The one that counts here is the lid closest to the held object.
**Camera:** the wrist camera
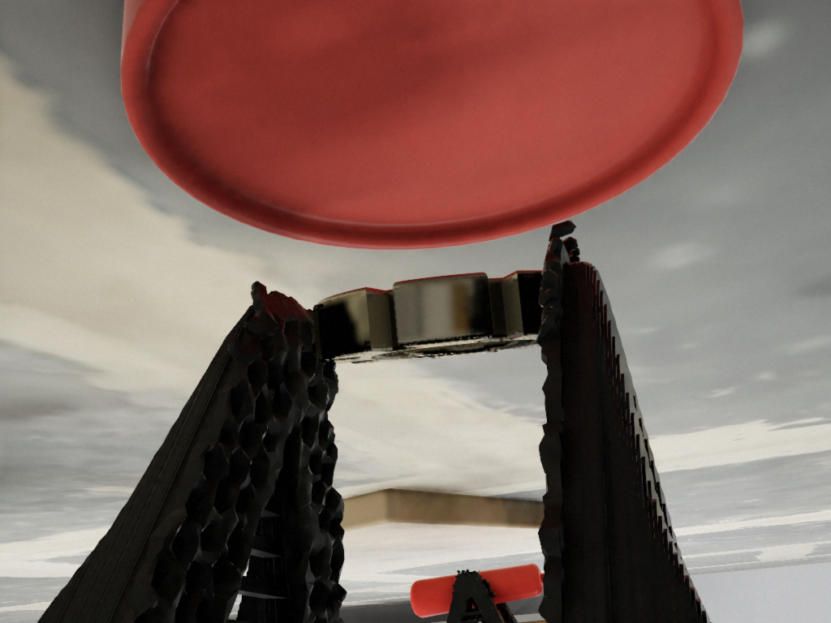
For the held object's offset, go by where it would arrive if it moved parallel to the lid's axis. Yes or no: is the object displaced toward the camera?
Yes

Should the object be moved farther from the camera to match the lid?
Yes

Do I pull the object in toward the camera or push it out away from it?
Push it out away from the camera, 6 mm.

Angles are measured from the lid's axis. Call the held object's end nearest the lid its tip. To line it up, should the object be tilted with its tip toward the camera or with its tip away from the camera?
Tilt it 15° with its tip away from the camera.

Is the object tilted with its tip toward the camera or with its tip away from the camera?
It's tilted 15° with its tip toward the camera.

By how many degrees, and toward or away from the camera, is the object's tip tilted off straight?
15 degrees, toward the camera.
